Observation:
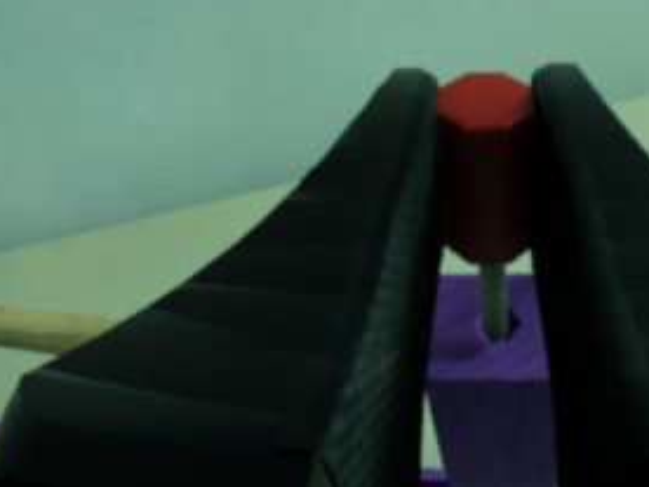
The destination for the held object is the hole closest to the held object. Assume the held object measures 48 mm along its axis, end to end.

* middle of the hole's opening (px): (496, 323)
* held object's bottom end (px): (495, 338)
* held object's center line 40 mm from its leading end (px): (486, 147)
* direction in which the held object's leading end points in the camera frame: [0.05, 0.81, 0.58]
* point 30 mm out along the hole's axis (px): (490, 207)
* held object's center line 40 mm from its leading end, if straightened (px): (485, 168)
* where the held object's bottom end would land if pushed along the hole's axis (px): (495, 344)

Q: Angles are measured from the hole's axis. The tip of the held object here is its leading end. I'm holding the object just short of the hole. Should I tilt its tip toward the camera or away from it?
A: Away from the camera.

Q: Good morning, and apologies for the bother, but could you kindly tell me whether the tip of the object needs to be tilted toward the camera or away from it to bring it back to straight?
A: Away

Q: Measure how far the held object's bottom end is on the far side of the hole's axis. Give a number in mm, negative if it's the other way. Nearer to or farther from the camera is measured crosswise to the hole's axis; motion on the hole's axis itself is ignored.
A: -4.2
